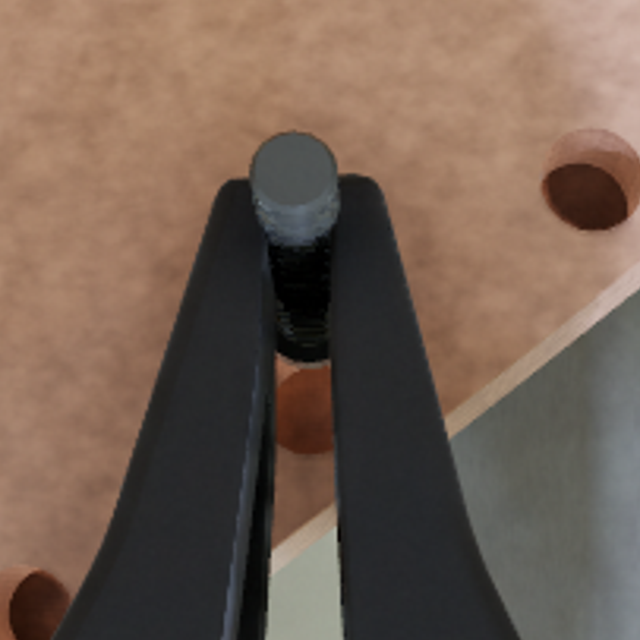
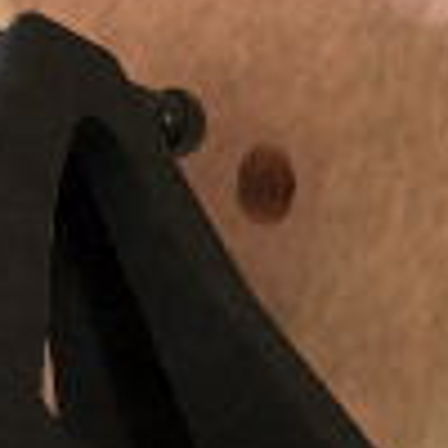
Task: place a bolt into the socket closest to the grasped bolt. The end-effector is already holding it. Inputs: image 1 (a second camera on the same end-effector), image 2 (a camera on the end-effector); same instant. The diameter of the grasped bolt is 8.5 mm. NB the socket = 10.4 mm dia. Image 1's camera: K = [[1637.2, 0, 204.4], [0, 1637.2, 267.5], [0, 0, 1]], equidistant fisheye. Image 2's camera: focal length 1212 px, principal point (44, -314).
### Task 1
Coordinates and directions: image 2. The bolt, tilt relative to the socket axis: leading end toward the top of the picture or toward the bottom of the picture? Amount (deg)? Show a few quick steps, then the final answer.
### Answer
Leading end at (189, 129)
10 mm back along its center line: (132, 106)
If it were straight, that would be at (132, 116)
The difference has a component of 9.1 px toward the top of the picture
At about 8.37 px/mm, that's 9.1 / 8.37 = 1.1 mm
Its tail end leans asin(1.1 / 10) = 6° that way, so its leading end points toward the bottom of the picture
Answer: Down, 6°
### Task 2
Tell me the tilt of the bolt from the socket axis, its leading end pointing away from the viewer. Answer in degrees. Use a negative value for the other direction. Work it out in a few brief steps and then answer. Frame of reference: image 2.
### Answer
If it were straight, the bolt would be seen about 47° from end-on
It's seen about 49° from end-on
Its tail end leans 49 - 47 = 2° away from the viewer, so its leading end points toward the viewer
Answer: -2
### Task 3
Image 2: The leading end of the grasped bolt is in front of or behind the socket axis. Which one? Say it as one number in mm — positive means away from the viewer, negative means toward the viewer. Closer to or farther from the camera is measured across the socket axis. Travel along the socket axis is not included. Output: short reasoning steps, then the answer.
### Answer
Leading end at (189, 129), socket at (265, 184)
Gap along the axis ≈ 12.2 mm
Pushed straight in, it lands at (255, 144)
Its miss has a component of 14.8 px away from the viewer
Scale that way ≈ 5.57 px/mm
Offset = 14.8 / 5.57 = 2.7 mm
Answer: 2.7
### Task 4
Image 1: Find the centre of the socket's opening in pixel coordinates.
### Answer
(310, 400)
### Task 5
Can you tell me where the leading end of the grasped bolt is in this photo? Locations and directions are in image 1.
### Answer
(310, 326)
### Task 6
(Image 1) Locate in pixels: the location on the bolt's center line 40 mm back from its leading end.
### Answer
(293, 174)
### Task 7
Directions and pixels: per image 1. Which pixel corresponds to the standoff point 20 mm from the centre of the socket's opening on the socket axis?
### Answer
(293, 376)
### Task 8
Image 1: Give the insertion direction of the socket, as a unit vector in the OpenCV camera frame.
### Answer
[0.13, 0.18, 0.97]
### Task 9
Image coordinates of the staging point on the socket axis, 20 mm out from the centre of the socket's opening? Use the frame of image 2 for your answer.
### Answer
(152, 162)
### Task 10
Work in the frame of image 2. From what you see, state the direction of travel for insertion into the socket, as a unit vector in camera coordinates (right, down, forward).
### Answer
[0.79, 0.35, 0.51]
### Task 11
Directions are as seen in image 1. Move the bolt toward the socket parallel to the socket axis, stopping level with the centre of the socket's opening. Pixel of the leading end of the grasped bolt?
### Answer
(319, 344)
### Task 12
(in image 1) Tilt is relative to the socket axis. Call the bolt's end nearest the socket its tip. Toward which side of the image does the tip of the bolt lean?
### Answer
Left
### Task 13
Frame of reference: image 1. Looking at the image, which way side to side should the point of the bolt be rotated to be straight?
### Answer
Right
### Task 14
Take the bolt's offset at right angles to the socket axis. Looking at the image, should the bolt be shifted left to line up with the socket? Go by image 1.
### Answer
Yes
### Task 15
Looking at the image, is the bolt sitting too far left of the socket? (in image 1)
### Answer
No
